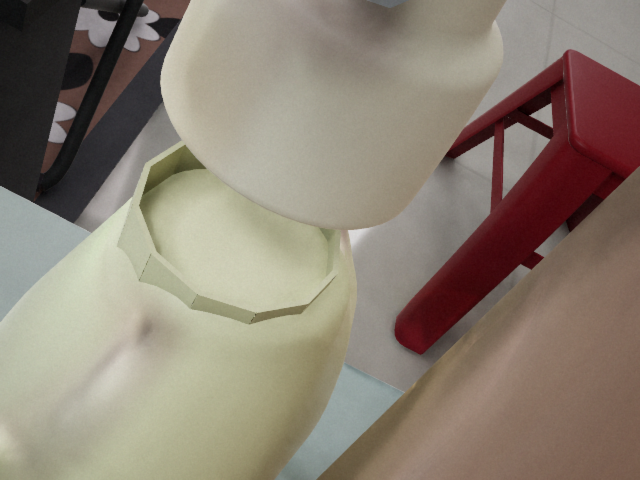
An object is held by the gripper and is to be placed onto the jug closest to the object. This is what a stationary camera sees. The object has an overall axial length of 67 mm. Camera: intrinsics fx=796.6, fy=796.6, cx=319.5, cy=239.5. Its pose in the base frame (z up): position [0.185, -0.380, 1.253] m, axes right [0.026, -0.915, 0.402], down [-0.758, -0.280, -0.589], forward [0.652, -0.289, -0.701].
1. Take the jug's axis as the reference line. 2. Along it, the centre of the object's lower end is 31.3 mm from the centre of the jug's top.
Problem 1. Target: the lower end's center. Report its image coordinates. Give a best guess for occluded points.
(293, 125)
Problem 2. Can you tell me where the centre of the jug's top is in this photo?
(242, 218)
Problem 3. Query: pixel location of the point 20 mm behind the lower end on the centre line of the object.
(337, 50)
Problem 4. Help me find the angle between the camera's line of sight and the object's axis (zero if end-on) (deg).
55.9 deg
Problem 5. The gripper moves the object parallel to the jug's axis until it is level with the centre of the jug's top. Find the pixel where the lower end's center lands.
(242, 218)
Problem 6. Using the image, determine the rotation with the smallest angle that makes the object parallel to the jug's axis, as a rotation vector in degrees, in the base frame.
[-2, -4, 0]
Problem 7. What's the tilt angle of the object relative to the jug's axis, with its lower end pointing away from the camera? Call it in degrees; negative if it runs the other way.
-4.5
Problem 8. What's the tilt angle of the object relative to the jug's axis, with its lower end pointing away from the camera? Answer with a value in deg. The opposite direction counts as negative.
-4.5
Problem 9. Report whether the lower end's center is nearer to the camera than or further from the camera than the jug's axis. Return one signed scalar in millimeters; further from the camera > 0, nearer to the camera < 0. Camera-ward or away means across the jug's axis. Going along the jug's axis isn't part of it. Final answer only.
0.2
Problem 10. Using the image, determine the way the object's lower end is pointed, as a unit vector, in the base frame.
[-0.07, 0.04, -1.00]
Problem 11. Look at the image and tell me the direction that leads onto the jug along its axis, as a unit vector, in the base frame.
[0.00, 0.00, -1.00]
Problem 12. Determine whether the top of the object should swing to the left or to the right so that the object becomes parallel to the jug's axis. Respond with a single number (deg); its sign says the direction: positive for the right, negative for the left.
-1.3
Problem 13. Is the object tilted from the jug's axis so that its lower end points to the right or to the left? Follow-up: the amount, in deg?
left, 1.3 deg
